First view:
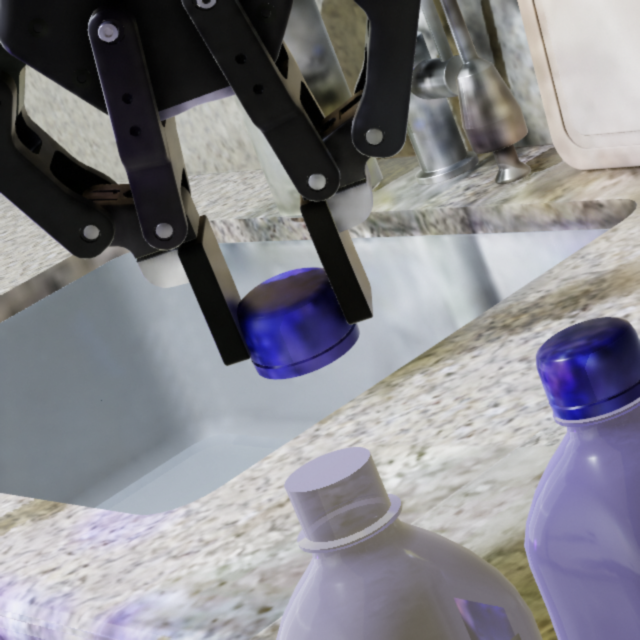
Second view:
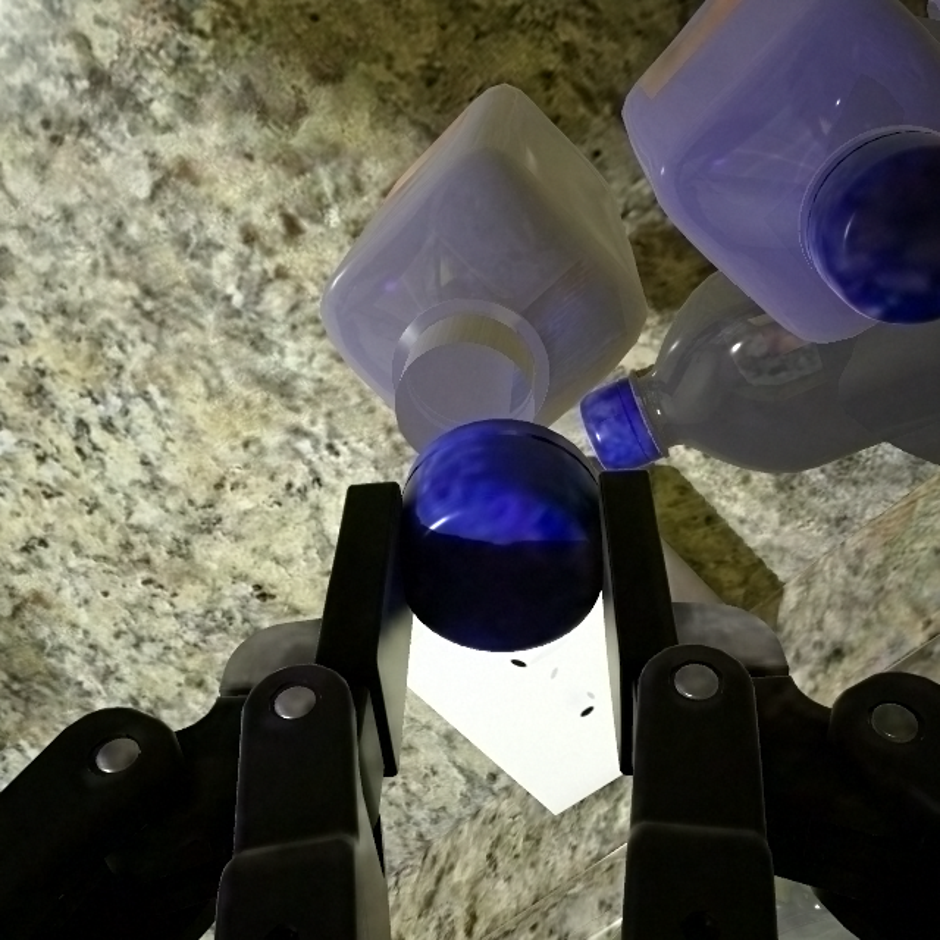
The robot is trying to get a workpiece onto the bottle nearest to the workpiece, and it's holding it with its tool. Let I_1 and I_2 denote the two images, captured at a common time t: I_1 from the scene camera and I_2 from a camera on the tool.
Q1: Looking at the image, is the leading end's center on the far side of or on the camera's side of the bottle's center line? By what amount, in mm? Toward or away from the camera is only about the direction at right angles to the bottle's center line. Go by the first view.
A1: camera's side, 2.4 mm

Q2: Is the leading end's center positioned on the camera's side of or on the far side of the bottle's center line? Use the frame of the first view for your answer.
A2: camera's side

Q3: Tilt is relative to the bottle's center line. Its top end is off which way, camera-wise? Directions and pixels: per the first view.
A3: Toward the camera.

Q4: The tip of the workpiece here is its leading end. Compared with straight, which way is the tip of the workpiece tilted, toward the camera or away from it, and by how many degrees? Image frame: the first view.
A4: Away from the camera, 7°

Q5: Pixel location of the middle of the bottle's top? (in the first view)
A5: (327, 469)

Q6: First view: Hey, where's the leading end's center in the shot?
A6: (307, 349)

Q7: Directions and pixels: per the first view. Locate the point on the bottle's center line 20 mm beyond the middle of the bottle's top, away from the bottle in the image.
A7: (301, 406)

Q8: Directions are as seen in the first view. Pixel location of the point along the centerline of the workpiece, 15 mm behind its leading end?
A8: (288, 303)

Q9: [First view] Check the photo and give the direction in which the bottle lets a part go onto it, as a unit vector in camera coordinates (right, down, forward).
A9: [0.36, 0.89, 0.27]

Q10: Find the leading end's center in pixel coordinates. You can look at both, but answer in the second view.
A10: (501, 503)

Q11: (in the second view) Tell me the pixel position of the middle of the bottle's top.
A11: (464, 408)

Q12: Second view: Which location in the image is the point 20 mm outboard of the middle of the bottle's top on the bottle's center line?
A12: (456, 456)

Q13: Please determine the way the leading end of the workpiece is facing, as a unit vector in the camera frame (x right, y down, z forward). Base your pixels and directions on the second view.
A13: [0.04, -0.56, 0.83]

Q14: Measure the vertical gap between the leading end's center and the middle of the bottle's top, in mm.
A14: 35.3 mm

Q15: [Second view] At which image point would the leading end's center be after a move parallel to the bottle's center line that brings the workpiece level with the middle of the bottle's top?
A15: (508, 411)

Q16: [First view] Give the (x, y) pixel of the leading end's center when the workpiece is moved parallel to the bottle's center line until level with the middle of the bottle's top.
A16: (353, 461)

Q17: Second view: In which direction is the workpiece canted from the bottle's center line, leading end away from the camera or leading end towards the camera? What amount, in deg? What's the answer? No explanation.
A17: towards, 7°

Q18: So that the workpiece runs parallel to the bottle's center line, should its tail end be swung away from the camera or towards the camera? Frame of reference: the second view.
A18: towards

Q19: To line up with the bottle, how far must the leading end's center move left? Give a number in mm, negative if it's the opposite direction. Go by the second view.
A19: 8.1

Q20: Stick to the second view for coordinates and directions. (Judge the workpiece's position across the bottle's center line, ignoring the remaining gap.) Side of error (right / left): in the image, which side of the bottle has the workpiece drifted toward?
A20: Right
